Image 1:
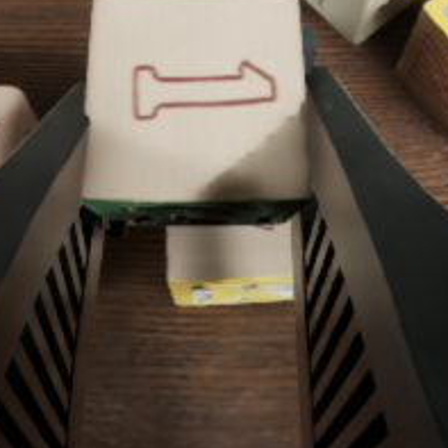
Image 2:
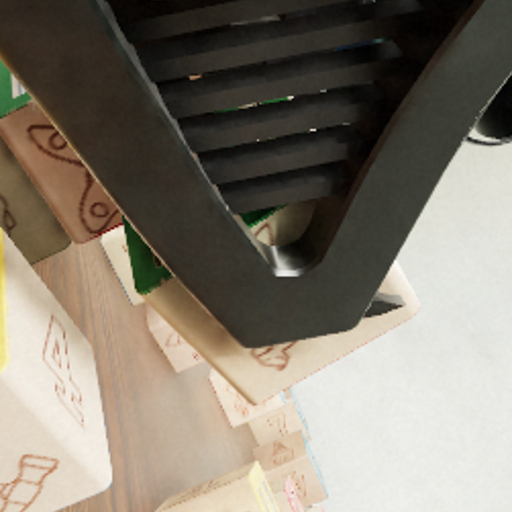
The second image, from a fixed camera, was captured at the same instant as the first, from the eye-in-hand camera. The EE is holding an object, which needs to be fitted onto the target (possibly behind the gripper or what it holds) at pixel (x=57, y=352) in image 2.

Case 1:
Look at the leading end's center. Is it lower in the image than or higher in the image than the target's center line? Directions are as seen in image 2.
Higher
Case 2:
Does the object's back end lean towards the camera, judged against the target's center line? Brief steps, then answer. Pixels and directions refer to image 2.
If it were straight, the object would be seen about 82° from end-on
It's seen about 75° from end-on
Its back end leans 82 - 75 = 7° towards the camera, so its leading end points away from the camera
So: Yes
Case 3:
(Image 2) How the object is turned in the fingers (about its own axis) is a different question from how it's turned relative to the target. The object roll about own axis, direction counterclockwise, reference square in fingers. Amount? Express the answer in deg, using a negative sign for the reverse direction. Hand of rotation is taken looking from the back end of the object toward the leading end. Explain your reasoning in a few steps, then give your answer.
Across its leading end, its midline runs from (123, 231) to (231, 344)
Square in the fingers, that would run from (123, 232) to (231, 343)
So it's rolled about 1° clockwise
So: -1
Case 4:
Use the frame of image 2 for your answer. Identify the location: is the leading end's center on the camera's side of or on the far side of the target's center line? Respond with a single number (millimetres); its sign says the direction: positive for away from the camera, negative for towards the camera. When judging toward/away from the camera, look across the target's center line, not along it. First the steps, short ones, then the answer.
Image 2: leading end at (180, 291), target at (57, 352)
Image 1: leading end at (197, 141), target at (242, 207)
Let g be the gap along the axis, d the offset away from image 2's camera, and s the offset downward in image 2
s ≈ -0.8 mm
In image 2 it looks 20.9 mm out along the axis: 0.96 g + 0.29 d = 20.9
In image 1 it looks -9.3 mm across the axis (right is positive): -0.85 d + 0.52 s = -9.3
Solving: g = 18.6 mm, d = 10.5 mm
So: 10.5
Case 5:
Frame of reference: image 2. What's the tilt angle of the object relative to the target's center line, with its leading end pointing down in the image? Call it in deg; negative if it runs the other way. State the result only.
8
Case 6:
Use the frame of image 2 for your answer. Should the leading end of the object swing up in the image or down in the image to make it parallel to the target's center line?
Up
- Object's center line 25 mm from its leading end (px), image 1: (195, 100)
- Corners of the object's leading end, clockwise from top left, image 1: (117, 62), (277, 61), (284, 224), (110, 224)
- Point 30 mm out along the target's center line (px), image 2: (246, 268)
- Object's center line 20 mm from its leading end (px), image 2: (291, 222)
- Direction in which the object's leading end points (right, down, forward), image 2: [-0.81, 0.51, 0.28]
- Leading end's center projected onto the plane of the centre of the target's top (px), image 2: (73, 340)
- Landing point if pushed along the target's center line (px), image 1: (199, 179)
